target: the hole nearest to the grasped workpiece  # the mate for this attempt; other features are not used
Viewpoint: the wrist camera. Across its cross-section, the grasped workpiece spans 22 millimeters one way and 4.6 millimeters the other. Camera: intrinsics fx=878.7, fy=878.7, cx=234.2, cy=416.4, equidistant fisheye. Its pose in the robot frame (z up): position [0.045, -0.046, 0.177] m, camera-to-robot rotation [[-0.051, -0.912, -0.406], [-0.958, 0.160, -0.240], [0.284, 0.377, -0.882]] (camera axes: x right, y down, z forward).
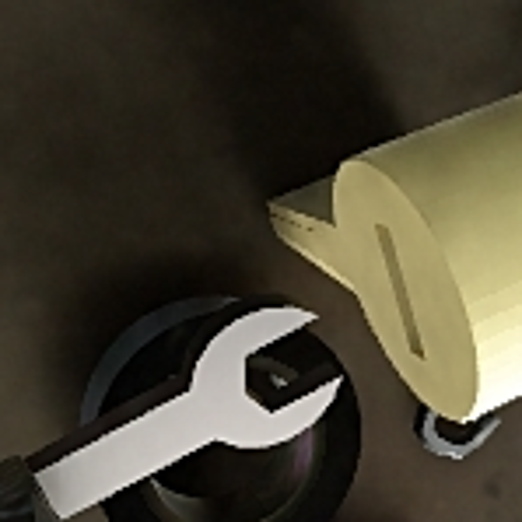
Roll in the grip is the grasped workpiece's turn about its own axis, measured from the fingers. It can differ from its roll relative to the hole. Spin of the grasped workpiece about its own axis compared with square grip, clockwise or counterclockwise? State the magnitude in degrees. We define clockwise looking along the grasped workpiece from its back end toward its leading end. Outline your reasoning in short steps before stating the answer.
Across its leading end, its midline runs from (308, 298) to (338, 377)
Square in the fingers, that would run from (304, 295) to (341, 381)
So it's rolled about 10° clockwise
Final answer: Clockwise, 10°
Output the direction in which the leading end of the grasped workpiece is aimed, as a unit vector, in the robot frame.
[0.37, -0.93, 0.04]
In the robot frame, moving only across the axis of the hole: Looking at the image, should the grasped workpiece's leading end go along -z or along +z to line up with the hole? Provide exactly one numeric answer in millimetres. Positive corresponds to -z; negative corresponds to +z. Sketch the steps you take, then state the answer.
Move down in the image ≈ -1.6 mm, along [-0.87, -0.27, 0.42]
Move farther from the camera ≈ 8.5 mm, along [-0.40, -0.12, -0.91]
z: -1.6 × 0.42 + 8.5 × -0.91 = -8.4 mm
Final answer: 8.4
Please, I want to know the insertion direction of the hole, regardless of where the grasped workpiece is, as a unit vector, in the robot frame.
[0.29, -0.96, 0.00]
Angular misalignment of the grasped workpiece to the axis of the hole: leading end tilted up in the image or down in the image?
Up
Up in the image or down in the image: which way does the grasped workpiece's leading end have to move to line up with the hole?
Up
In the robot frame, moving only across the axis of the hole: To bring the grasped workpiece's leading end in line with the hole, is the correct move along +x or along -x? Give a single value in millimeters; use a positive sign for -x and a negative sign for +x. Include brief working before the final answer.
Move down in the image ≈ -1.6 mm, along [-0.87, -0.27, 0.42]
Move farther from the camera ≈ 8.5 mm, along [-0.40, -0.12, -0.91]
x: -1.6 × -0.87 + 8.5 × -0.4 = -2.0 mm
Final answer: 2.0
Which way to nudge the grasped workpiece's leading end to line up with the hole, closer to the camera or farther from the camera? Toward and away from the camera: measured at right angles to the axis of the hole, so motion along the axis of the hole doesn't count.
Farther
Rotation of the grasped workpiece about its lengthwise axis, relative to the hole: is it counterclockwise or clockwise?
Clockwise
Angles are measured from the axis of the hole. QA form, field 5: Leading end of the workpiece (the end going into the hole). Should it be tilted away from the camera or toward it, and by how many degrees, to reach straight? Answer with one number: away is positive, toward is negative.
4°
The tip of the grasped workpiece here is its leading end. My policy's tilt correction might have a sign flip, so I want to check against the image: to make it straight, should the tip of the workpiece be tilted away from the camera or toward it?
The tip should be tilted away from the camera.
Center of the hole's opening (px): (400, 292)
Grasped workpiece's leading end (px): (323, 339)
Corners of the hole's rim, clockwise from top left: (373, 221), (388, 227), (426, 362), (410, 351)
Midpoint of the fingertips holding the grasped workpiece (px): (17, 489)
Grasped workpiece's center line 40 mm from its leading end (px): (67, 476)
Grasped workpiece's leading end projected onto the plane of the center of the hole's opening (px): (423, 294)
